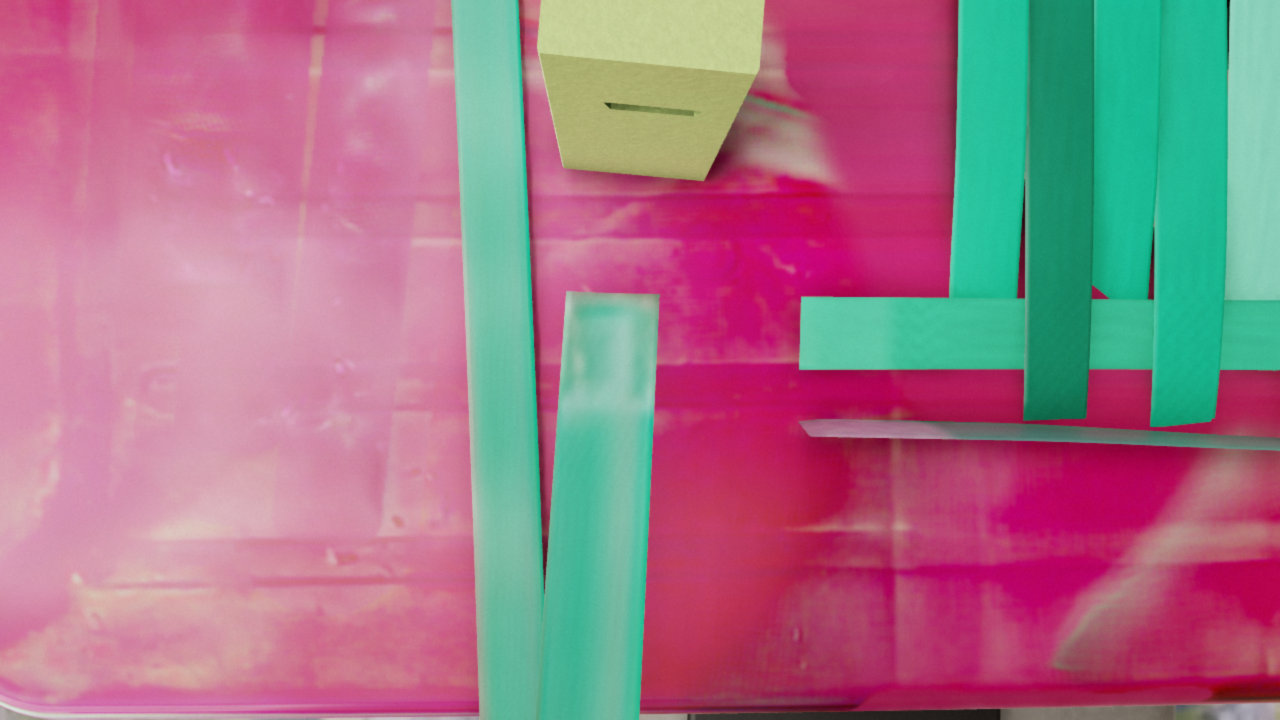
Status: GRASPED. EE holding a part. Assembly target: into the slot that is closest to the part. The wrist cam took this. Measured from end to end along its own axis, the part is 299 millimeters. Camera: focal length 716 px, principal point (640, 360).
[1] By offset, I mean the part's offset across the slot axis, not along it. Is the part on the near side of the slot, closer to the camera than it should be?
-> Yes
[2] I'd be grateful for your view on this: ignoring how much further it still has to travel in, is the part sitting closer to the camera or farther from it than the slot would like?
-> closer
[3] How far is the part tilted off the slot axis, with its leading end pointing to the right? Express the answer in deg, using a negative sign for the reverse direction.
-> -1
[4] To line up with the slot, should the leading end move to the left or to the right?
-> Right
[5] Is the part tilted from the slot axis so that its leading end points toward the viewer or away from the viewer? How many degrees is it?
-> Away, 9°
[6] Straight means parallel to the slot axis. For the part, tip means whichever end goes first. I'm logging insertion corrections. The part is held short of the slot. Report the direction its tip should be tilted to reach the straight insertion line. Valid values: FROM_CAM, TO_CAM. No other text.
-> TO_CAM
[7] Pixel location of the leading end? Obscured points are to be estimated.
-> (613, 291)
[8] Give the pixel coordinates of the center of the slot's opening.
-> (652, 109)
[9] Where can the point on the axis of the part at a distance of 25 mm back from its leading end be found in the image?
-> (603, 442)
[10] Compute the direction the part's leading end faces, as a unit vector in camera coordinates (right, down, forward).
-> [0.06, -0.98, 0.18]
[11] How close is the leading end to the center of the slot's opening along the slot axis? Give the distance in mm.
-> 33.2 mm
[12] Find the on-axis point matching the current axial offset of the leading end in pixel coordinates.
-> (637, 297)
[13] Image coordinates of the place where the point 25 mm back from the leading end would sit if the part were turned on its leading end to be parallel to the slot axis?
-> (601, 441)
